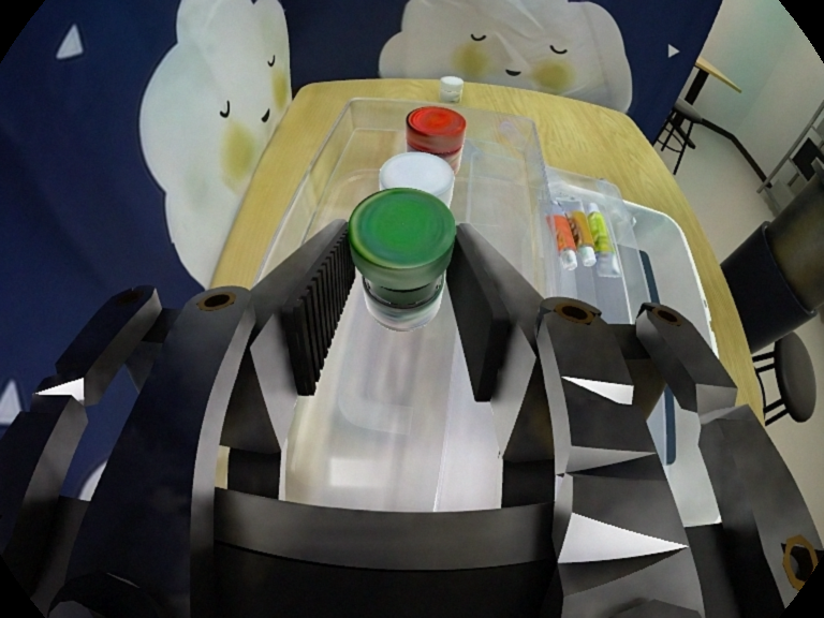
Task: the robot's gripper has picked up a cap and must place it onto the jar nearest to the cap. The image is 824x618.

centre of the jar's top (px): (403, 259)
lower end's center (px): (401, 246)
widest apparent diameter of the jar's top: 77 px
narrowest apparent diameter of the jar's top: 62 px
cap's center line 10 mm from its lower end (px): (401, 226)
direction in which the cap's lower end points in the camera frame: [-0.03, 0.44, 0.90]
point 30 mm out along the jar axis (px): (403, 200)
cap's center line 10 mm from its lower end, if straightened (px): (401, 226)
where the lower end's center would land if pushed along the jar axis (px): (401, 265)
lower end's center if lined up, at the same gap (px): (403, 240)
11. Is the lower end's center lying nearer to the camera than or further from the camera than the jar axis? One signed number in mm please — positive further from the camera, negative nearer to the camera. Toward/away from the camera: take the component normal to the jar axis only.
-2.7
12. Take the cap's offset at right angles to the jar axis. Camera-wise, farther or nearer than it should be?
Nearer
